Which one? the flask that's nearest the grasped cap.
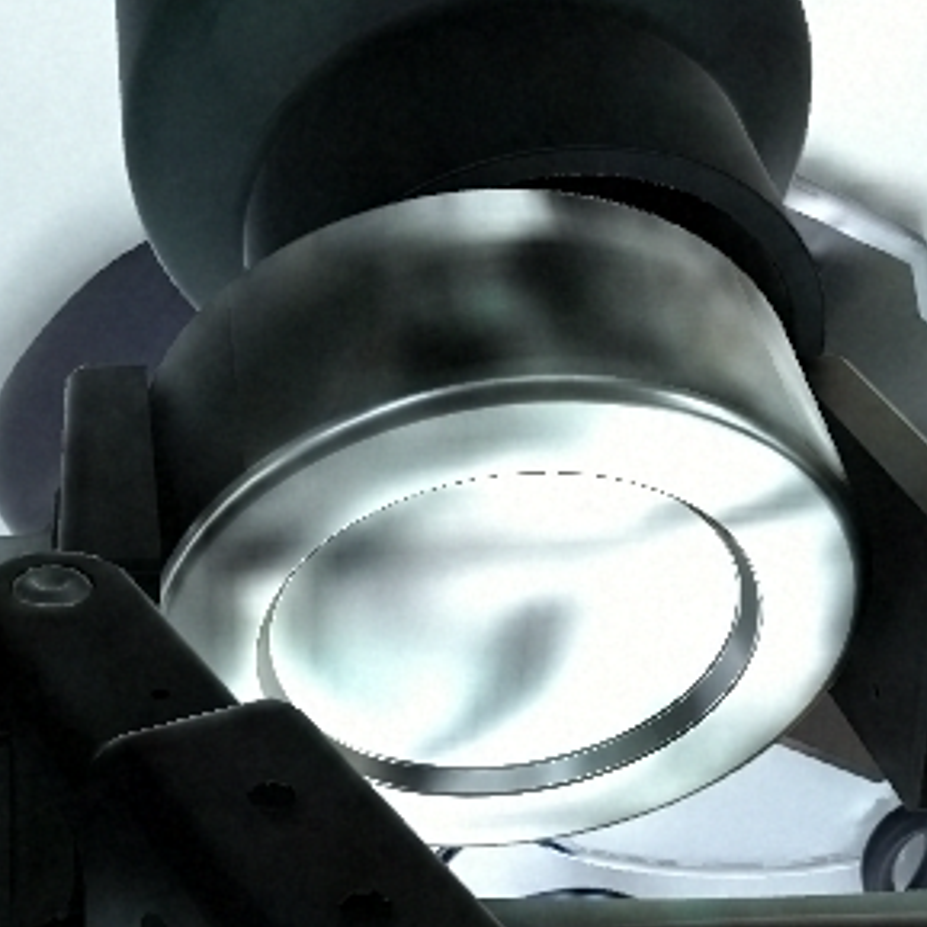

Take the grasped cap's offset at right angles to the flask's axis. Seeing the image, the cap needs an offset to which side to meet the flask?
The right

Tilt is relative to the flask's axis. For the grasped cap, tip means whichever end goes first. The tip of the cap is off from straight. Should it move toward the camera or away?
away

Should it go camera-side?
Yes.

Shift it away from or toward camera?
Toward

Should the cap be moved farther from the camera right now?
No
